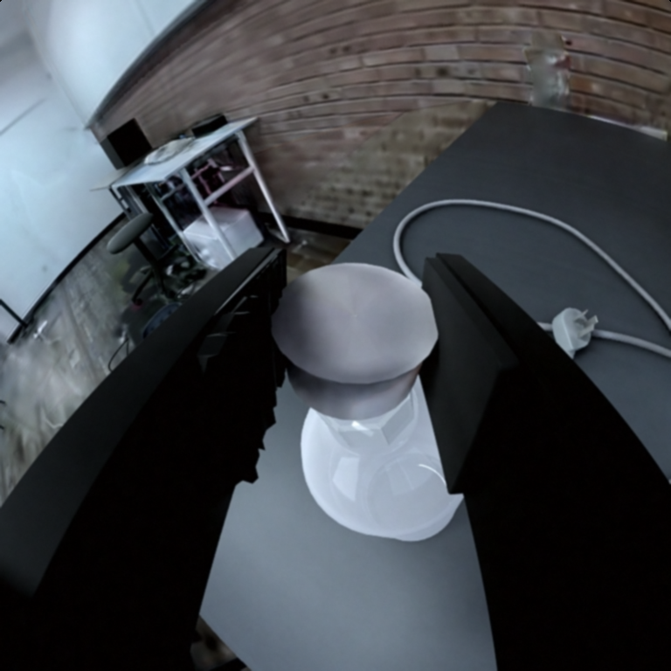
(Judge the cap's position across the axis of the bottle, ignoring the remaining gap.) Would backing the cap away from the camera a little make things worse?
Yes
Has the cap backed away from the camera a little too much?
Yes
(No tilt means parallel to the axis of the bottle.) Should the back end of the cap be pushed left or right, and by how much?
Left, 16.6°
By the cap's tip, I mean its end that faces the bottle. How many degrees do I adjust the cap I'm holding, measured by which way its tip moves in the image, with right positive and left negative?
16.6°
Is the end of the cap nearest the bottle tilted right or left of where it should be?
left
